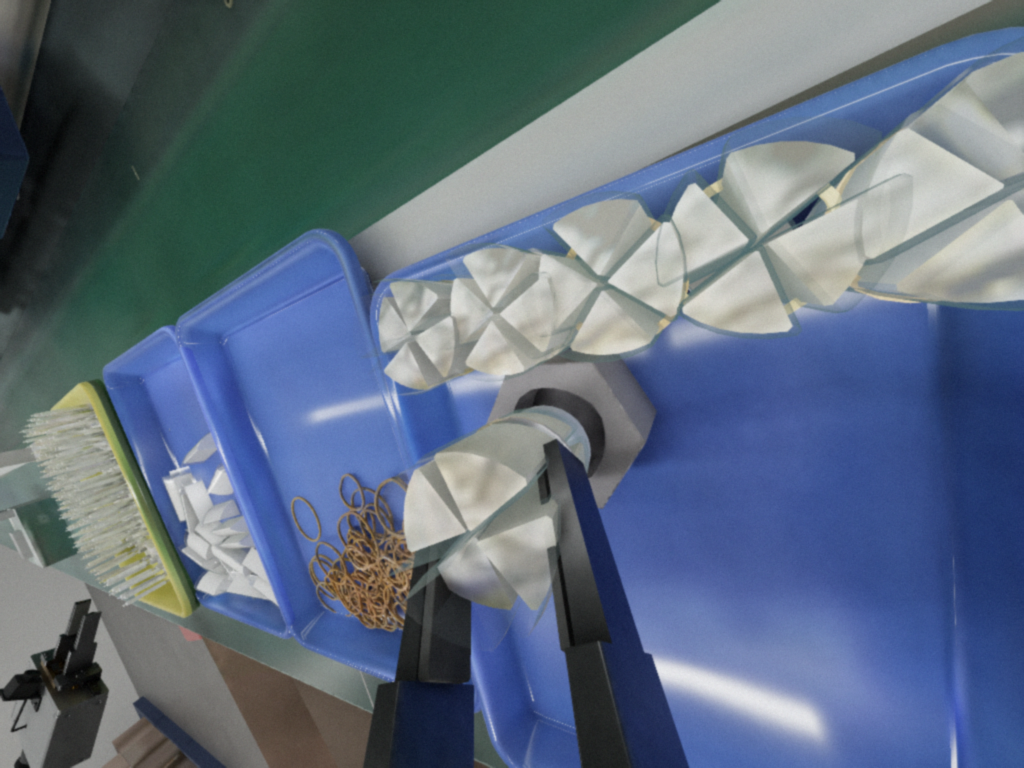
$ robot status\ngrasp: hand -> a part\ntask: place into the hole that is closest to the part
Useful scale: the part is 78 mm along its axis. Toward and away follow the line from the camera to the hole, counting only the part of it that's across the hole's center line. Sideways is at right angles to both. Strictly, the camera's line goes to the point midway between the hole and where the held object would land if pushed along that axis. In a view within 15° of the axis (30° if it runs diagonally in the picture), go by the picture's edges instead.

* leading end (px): [546, 448]
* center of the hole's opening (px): [555, 436]
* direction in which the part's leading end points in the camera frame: [0.34, -0.13, 0.93]
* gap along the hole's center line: 5.0 mm
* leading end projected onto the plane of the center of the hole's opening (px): [551, 443]
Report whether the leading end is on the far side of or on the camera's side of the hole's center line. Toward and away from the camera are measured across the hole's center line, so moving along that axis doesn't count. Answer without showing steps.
far side
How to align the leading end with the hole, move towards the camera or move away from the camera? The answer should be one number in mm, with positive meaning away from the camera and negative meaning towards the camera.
-3.9
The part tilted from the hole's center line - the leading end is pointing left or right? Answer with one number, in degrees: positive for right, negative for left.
-1
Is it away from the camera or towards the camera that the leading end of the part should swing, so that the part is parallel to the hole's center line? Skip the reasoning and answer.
towards
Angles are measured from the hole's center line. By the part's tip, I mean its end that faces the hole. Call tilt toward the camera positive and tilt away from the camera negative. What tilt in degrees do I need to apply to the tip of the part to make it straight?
+10°
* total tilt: 10°
